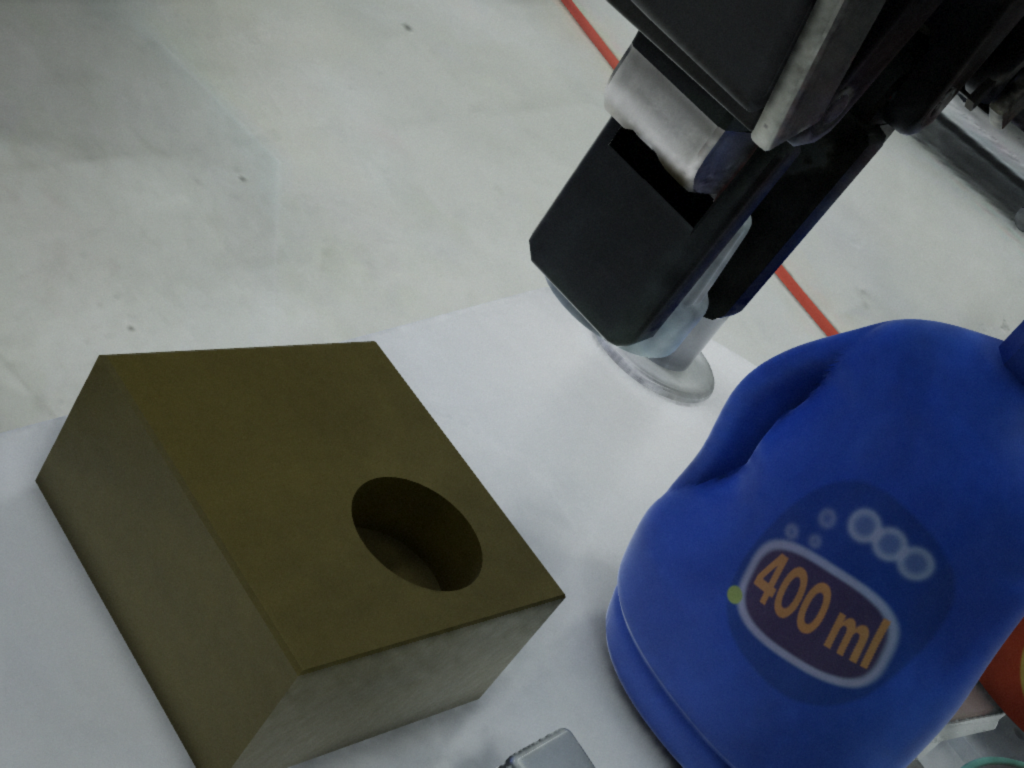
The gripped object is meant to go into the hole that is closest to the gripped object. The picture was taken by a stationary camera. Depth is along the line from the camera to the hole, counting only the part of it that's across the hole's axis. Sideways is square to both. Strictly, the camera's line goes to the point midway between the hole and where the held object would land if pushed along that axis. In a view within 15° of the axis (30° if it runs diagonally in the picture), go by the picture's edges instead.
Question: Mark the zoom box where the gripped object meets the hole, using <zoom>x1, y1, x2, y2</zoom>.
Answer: <zoom>100, 148, 720, 768</zoom>
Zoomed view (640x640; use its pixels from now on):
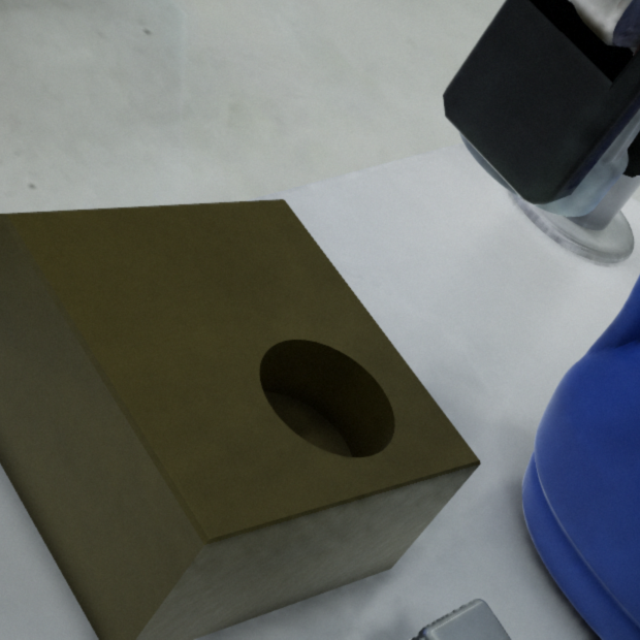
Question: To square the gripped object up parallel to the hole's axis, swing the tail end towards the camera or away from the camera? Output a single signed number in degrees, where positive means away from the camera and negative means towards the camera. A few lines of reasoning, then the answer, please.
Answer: If it were straight, the gripped object would be seen about 66° from end-on
It's seen about 65° from end-on
Its tail end leans 66 - 65 = 1° towards the camera, so its leading end points away from the camera
=> 1
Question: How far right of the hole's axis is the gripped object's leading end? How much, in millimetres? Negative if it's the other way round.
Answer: 2.6
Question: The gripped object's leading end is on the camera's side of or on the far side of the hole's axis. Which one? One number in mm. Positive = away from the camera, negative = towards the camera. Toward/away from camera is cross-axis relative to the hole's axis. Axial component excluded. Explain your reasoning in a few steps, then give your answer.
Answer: Leading end at [525, 159], hole at [328, 396]
Gap along the axis ≈ 60.0 mm
Pushed straight in, it lands at [329, 421]
Its miss has a component of 19.7 px towards the camera
Scale that way ≈ 3.62 px/mm
Offset = 19.7 / 3.62 = 5.4 mm
=> -5.4
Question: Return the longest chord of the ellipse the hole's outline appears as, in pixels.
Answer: 153 px
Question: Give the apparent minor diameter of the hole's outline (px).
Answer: 93 px
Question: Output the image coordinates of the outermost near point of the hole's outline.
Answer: [298, 435]
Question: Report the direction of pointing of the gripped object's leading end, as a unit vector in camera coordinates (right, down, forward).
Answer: [-0.51, 0.70, 0.50]
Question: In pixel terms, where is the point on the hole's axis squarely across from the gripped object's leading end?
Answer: [520, 136]
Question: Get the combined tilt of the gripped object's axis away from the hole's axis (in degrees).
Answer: 1 deg
